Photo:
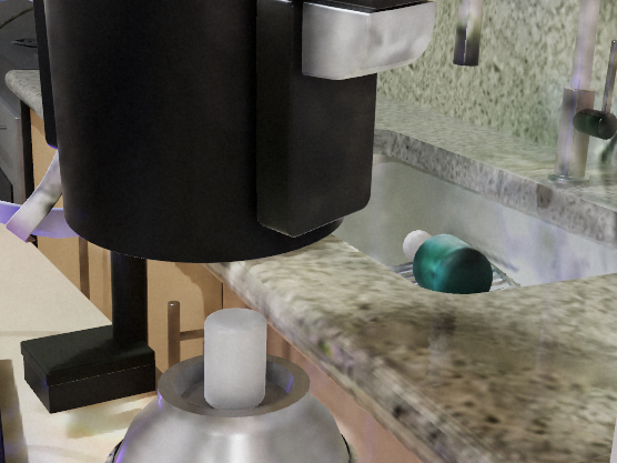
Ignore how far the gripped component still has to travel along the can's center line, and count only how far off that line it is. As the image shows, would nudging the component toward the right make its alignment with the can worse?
No

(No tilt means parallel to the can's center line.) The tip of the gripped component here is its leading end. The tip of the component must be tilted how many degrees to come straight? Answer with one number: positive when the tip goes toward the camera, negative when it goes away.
+7°

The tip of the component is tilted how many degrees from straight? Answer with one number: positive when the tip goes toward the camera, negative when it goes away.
-7°

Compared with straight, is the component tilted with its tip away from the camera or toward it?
It's tilted with its tip away from the camera.
